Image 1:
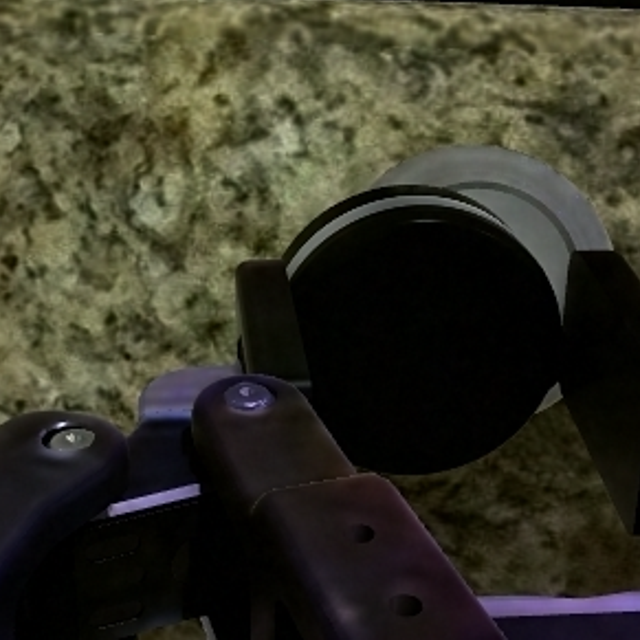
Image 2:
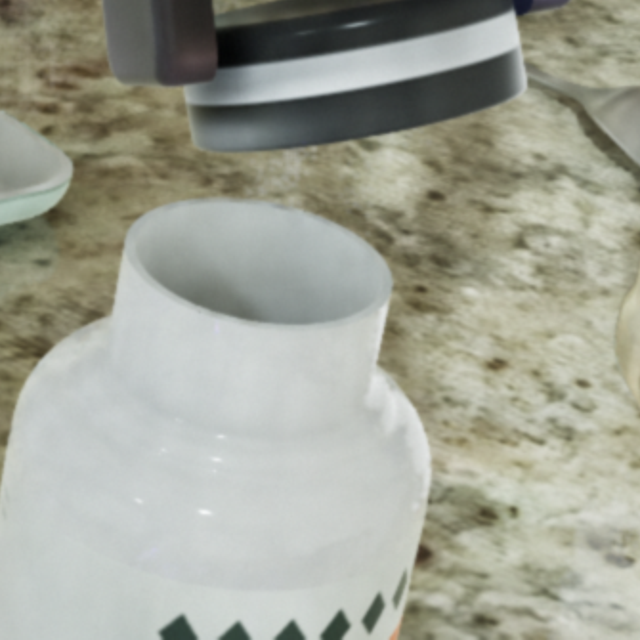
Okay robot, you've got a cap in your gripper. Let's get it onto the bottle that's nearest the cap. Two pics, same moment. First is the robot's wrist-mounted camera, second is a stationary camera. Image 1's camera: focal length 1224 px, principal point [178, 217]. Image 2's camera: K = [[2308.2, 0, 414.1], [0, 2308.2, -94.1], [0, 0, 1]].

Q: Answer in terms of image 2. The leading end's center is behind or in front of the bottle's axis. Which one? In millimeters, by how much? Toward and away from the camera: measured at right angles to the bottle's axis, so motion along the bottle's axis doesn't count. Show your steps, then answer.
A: Leading end at [360, 117], bottle at [259, 260]
Gap along the axis ≈ 15.8 mm
Pushed straight on, it lands at [336, 235]
Its miss has a component of 39.6 px away from the viewer
Scale that way ≈ 3.81 px/mm
Offset = 39.6 / 3.81 = 10.4 mm
Final answer: 10.4 mm behind

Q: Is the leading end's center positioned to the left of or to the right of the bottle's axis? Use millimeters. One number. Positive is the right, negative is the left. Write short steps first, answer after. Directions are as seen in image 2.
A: Leading end at [360, 117], bottle at [259, 260]
Gap along the axis ≈ 15.8 mm
Pushed straight on, it lands at [336, 235]
Its miss has a component of 70.6 px to the right
Scale that way ≈ 8.42 px/mm
Offset = 70.6 / 8.42 = 8.4 mm
Final answer: 8.4

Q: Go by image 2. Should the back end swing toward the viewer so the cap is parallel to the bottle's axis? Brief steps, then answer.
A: If it were straight, the cap would be seen about 67° from end-on
It's seen about 83° from end-on
Its back end leans 83 - 67 = 16° away from the viewer, so its leading end points toward the viewer
Final answer: yes
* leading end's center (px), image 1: [399, 313]
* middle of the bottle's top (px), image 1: [478, 280]
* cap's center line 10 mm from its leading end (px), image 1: [413, 341]
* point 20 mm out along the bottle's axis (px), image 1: [486, 276]
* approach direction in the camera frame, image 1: [0.18, 0.08, 0.98]
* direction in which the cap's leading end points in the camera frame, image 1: [-0.03, -0.32, 0.95]
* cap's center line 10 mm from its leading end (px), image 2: [346, 34]
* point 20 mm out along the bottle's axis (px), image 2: [289, 105]
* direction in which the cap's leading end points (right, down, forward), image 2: [0.17, 0.99, 0.04]
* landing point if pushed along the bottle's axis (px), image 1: [400, 313]

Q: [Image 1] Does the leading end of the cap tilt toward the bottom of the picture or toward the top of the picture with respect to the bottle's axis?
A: up

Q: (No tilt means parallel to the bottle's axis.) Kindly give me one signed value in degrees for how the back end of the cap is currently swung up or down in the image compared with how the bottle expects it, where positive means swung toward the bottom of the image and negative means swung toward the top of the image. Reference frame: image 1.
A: +23°
